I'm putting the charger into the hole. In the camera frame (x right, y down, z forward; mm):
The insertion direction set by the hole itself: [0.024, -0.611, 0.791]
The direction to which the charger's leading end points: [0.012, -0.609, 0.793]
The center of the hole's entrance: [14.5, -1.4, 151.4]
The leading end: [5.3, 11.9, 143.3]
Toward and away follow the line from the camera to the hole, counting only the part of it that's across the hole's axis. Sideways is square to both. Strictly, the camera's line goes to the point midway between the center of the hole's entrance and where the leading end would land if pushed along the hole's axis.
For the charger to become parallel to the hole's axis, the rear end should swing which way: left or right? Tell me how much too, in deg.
1° left

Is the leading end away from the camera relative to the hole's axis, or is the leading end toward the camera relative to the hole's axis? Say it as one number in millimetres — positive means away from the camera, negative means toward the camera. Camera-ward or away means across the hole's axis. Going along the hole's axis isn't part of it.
5

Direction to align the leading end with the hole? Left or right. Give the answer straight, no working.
right
